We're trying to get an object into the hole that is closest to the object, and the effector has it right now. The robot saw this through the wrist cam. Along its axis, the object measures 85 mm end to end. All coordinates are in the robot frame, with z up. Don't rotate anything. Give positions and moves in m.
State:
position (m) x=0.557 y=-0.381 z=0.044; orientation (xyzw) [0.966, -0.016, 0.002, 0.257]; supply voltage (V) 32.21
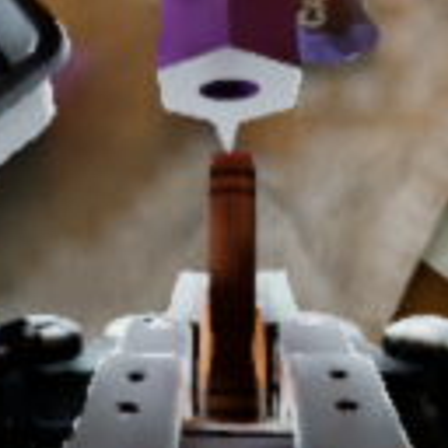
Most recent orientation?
[0.966, -0.016, 0.002, 0.257]
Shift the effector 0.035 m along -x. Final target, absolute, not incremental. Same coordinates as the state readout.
x=0.522 y=-0.381 z=0.044
